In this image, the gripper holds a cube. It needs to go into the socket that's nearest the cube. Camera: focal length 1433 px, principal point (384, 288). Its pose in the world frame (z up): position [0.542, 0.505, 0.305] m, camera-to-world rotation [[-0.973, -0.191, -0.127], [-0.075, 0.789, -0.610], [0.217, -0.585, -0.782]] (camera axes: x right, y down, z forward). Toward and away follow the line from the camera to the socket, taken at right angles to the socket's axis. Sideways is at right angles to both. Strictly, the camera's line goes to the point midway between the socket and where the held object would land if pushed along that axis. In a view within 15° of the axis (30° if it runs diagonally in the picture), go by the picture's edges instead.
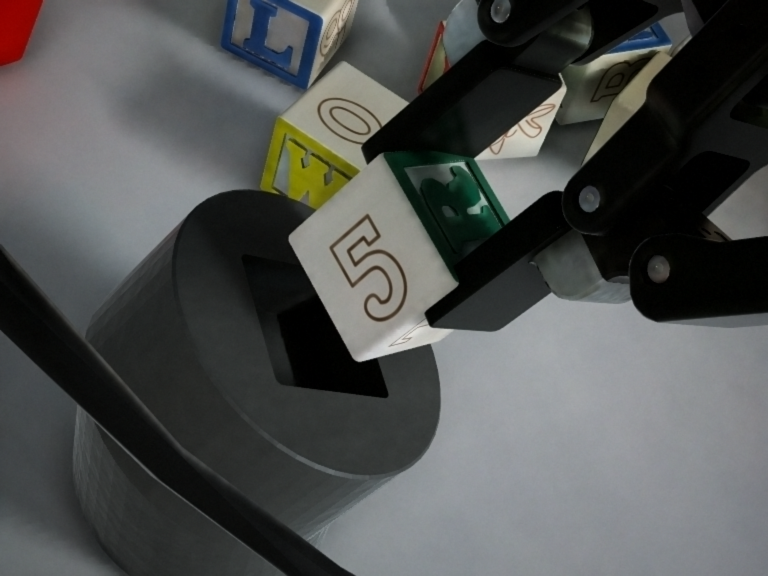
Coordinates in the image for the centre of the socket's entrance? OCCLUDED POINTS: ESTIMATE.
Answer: (315, 326)
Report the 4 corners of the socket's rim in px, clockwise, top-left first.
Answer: (239, 253), (350, 274), (390, 398), (277, 385)
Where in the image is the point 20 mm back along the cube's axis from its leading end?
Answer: (427, 240)
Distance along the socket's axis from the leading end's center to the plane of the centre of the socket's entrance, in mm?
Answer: 13 mm
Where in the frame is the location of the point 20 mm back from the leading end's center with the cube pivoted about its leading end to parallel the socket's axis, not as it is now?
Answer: (426, 238)
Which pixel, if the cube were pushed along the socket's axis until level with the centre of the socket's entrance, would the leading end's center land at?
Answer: (325, 323)
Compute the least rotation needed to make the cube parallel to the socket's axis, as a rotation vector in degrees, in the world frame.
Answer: [1, 1, 1]
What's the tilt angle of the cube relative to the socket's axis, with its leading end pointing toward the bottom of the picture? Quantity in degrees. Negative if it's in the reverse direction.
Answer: -1
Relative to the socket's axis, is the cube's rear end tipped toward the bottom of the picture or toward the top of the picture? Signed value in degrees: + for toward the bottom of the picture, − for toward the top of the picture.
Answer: 1
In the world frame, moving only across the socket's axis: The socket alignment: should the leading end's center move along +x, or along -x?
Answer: +x
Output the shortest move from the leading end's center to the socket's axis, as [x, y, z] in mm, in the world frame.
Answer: [2.1, 2.3, 1.4]
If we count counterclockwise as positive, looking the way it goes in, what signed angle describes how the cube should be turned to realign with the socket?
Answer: -18°
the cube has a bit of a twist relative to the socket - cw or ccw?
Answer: ccw
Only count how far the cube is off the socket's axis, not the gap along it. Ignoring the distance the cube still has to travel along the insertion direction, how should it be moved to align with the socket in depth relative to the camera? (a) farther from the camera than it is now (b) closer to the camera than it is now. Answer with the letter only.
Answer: b
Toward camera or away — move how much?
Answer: 3 mm toward the camera.
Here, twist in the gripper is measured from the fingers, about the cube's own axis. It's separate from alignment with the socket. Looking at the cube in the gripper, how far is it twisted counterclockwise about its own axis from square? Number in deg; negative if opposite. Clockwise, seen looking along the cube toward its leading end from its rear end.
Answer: 13
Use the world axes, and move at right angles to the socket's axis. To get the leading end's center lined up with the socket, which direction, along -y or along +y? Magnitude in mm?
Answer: 2 mm +y
